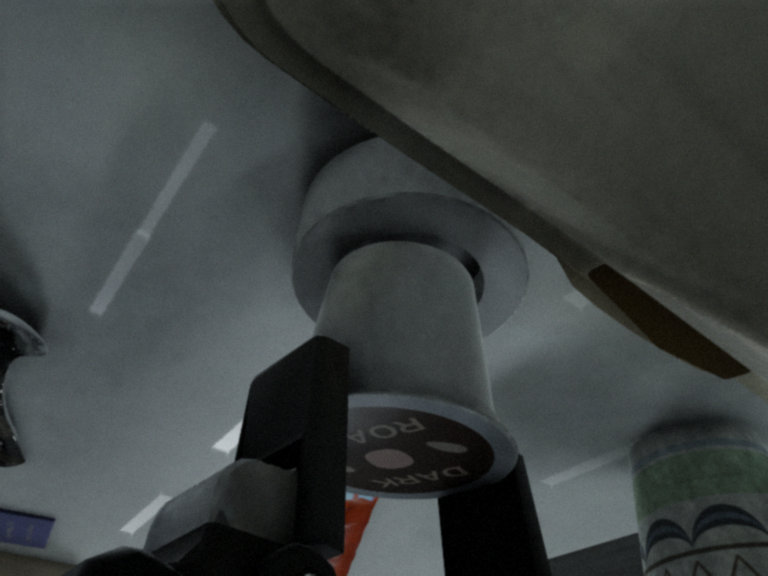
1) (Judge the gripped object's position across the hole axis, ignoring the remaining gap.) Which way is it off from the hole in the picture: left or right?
Left
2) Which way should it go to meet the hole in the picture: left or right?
Right
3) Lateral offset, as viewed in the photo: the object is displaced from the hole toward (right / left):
Left
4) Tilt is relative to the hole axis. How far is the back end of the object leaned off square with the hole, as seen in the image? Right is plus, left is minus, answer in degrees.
-2°
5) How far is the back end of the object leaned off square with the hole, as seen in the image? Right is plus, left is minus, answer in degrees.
-2°
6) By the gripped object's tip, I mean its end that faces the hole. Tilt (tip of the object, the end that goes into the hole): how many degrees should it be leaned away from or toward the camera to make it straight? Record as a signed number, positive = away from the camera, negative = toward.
2°
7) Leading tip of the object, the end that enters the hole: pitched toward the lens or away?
Toward the lens
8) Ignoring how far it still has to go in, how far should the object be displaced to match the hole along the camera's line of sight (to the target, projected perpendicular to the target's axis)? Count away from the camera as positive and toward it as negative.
+3.3 mm
